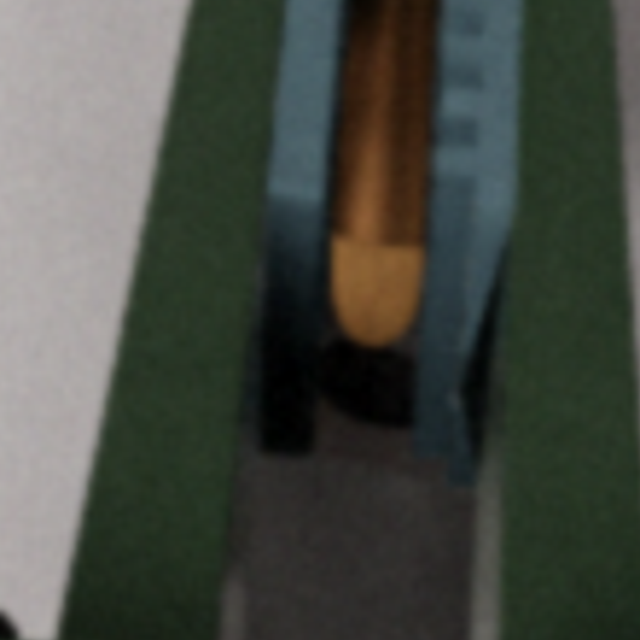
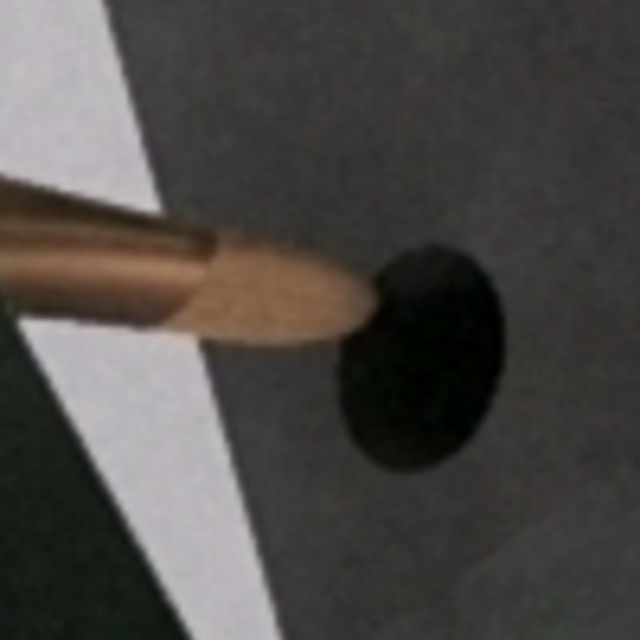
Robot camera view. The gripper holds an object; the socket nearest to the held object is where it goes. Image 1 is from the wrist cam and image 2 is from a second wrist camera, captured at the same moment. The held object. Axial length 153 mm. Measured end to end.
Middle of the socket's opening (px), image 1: x=375, y=383
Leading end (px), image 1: x=372, y=346
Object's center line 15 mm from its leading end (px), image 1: x=387, y=150
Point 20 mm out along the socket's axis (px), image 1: x=460, y=153
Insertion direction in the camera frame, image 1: [-0.26, 0.79, 0.56]
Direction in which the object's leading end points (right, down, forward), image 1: [-0.06, 0.90, 0.44]
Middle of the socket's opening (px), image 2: x=419, y=358
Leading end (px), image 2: x=369, y=312
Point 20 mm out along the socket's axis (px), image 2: x=26, y=289
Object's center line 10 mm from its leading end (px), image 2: x=143, y=273
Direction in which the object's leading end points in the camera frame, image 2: [0.85, 0.18, 0.50]
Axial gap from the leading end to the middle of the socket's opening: 1 mm
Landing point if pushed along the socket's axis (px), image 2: x=391, y=316
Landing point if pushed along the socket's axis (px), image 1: x=367, y=359

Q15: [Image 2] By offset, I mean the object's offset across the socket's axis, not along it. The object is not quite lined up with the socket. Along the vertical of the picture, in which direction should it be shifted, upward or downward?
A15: Downward

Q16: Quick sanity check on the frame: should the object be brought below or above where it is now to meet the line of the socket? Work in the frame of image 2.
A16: Below

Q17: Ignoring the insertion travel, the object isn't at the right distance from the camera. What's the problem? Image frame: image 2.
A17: It's too far from the camera.

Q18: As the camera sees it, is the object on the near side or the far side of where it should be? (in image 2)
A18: the far side

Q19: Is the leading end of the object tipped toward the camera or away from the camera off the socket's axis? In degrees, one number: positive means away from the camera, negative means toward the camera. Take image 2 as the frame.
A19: -15.0

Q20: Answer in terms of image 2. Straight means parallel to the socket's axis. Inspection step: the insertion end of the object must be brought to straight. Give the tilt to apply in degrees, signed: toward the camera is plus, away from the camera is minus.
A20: -15.0°
